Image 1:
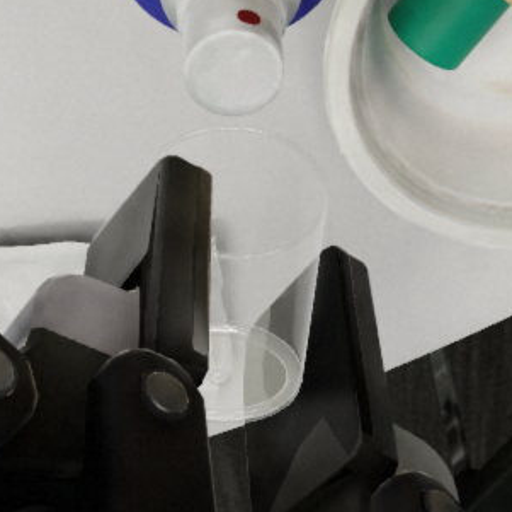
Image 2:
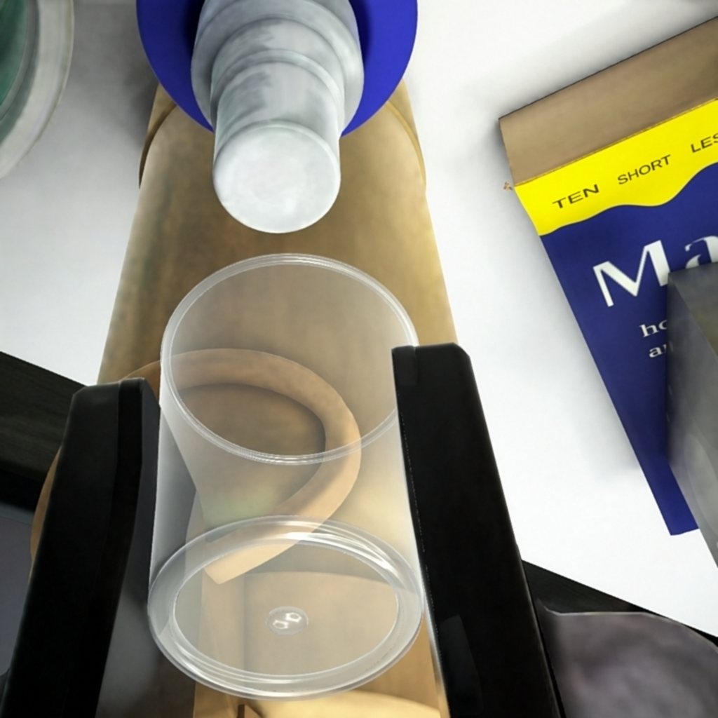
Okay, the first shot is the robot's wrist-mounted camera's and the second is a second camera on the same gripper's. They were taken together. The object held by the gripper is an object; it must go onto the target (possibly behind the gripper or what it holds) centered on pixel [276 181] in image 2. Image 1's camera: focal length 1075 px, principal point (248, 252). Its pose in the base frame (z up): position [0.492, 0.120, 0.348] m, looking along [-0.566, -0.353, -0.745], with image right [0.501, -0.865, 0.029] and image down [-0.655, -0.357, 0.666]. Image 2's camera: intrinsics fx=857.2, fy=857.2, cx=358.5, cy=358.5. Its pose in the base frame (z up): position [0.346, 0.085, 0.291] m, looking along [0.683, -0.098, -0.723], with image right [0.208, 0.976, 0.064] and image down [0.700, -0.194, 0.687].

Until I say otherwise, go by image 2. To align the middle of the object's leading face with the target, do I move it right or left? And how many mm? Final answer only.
Left, 1.8 mm
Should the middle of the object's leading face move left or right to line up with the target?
Left
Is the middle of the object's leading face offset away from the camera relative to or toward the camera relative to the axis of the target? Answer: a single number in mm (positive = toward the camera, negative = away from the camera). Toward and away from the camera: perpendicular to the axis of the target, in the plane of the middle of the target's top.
-1.1
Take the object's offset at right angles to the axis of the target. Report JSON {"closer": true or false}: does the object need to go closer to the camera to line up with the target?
{"closer": true}
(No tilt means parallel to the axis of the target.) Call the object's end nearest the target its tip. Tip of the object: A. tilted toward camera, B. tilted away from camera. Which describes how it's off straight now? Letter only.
B
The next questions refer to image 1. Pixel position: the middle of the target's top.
(233, 75)
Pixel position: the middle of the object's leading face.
(234, 193)
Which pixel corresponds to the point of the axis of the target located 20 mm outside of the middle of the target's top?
(236, 144)
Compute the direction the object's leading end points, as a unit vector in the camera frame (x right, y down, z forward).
[0.05, -0.74, 0.67]
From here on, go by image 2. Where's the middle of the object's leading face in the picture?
(291, 365)
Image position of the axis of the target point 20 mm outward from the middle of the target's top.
(276, 271)
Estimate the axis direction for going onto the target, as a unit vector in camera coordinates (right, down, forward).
[-0.06, -0.69, 0.72]
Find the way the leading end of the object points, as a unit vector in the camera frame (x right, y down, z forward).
[-0.05, -0.59, 0.81]
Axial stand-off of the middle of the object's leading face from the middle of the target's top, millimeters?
34.9 mm
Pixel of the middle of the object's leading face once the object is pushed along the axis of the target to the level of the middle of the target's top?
(289, 188)
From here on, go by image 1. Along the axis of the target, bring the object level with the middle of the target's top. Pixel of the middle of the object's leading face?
(230, 65)
